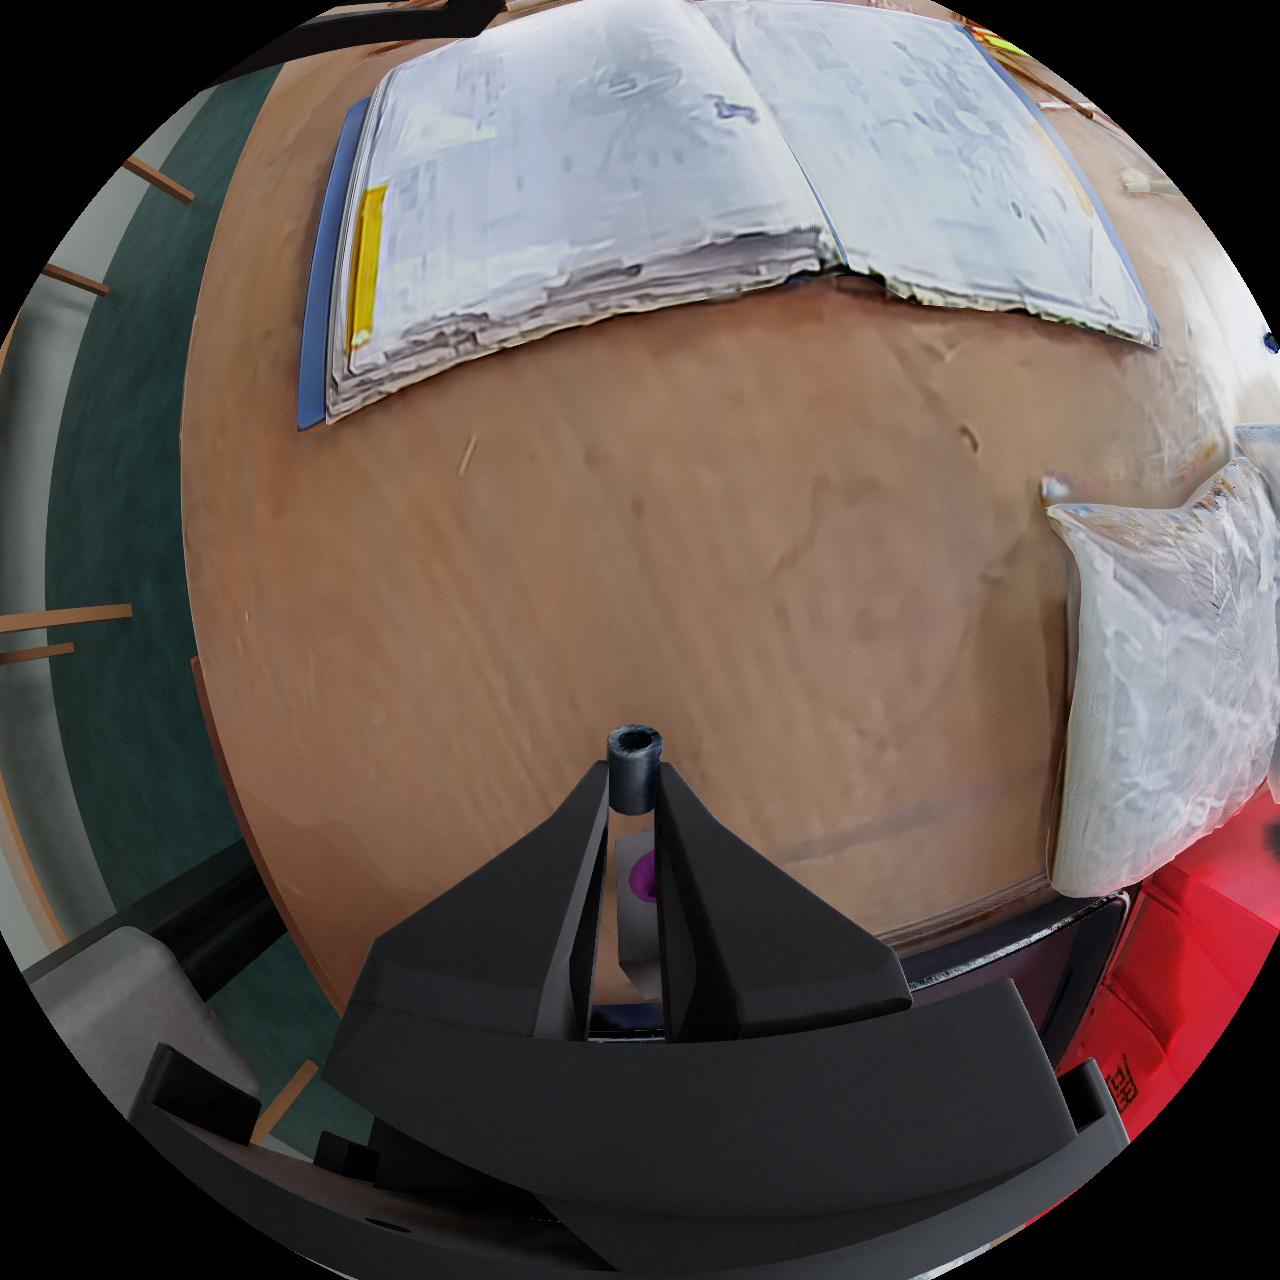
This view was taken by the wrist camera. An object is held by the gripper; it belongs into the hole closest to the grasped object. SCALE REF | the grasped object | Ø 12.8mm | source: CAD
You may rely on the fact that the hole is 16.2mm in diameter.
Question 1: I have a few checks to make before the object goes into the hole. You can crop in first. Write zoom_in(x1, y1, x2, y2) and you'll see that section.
zoom_in(500, 640, 790, 930)
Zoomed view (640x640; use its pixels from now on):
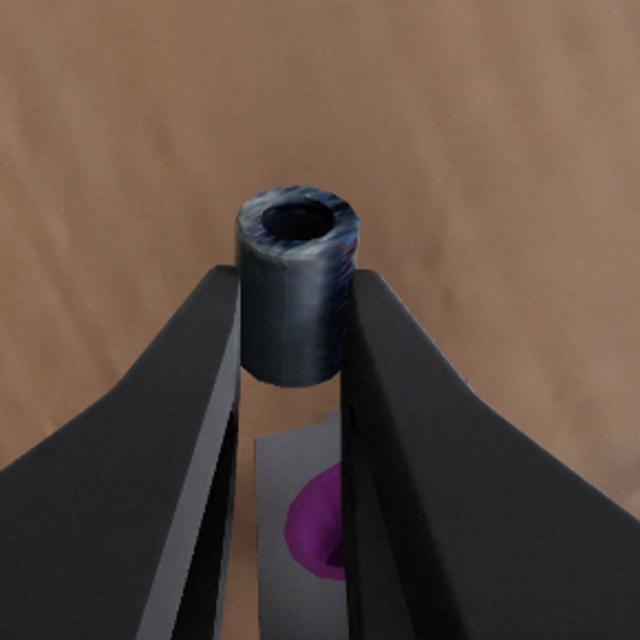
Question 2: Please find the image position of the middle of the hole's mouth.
(363, 515)
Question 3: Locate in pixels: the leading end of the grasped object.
(291, 351)
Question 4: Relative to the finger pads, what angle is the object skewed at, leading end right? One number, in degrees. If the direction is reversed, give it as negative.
0
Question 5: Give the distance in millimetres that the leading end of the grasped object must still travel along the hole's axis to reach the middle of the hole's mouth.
23 mm
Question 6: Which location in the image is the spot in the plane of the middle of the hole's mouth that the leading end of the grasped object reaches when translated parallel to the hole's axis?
(346, 480)
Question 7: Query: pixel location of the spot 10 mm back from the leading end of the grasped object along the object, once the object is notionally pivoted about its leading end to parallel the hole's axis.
(264, 284)
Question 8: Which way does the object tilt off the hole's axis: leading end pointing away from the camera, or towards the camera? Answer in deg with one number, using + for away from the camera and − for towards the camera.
7
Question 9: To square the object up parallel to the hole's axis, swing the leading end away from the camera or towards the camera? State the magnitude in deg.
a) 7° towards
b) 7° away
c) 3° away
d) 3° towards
a
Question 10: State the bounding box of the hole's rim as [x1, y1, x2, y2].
[297, 464, 428, 569]
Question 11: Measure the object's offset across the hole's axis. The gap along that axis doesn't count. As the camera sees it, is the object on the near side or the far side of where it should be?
the far side
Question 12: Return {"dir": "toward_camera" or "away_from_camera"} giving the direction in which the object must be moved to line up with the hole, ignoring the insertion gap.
{"dir": "toward_camera"}
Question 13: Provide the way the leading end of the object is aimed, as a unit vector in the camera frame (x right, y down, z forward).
[-0.04, 0.91, 0.41]
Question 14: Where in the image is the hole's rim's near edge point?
(383, 562)
